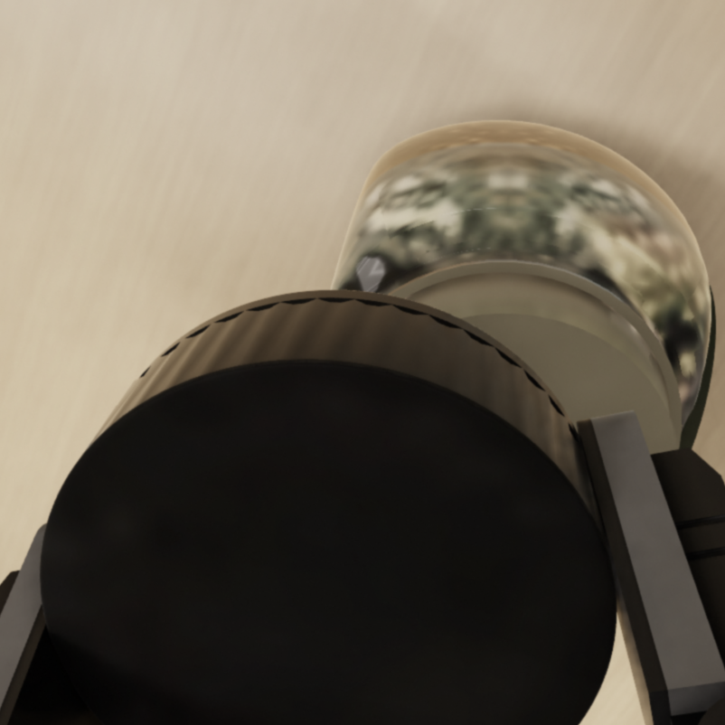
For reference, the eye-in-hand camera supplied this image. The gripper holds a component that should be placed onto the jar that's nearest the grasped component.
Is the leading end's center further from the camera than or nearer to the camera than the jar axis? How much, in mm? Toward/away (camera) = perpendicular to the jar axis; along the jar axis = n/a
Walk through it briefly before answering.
Leading end at [345, 520], jar at [499, 475]
Gap along the axis ≈ 25.6 mm
Pushed straight on, it lands at [363, 424]
Its miss has a component of 45.2 px nearer to the camera
Scale that way ≈ 5.55 px/mm
Offset = 45.2 / 5.55 = 8.1 mm
So: 8.1 mm nearer
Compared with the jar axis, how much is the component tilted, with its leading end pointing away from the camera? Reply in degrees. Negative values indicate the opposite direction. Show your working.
If it were straight, the component would be seen about 35° from end-on
It's seen about 35° from end-on
Its rear end leans 35 - 35 = 0°
So: 0
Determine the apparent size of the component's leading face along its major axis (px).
495
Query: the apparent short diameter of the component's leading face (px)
413
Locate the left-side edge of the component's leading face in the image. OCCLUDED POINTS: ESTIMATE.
[104, 509]
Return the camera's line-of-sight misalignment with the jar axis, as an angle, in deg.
32
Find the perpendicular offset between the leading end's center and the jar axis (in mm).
23.1
